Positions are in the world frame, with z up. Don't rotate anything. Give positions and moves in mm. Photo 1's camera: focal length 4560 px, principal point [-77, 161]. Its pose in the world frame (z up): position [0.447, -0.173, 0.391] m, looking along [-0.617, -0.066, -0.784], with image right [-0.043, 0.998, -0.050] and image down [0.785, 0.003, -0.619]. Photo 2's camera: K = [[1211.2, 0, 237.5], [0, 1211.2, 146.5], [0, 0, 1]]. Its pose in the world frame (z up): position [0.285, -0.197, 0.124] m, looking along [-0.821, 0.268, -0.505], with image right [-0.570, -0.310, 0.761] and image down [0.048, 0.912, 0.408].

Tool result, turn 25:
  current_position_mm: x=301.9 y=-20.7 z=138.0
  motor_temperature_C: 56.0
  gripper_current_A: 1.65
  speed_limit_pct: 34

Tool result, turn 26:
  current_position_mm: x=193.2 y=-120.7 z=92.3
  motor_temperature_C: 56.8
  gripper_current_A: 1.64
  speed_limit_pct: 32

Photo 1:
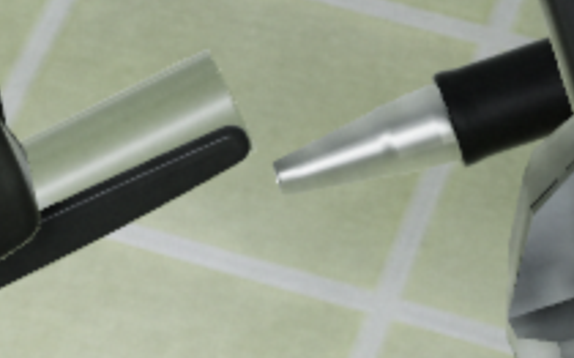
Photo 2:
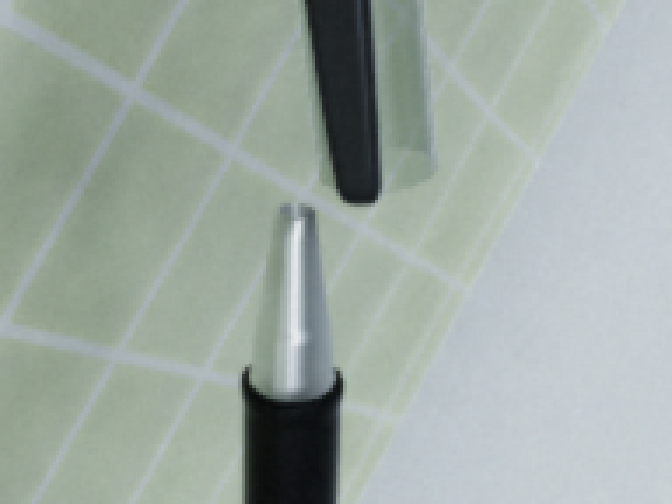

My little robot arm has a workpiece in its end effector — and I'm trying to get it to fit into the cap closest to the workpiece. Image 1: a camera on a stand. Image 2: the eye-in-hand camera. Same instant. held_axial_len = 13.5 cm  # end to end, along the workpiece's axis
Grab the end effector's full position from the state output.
x=193.2 y=-120.7 z=92.3
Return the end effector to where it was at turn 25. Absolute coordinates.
x=301.9 y=-20.7 z=138.0
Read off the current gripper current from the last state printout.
1.64 A
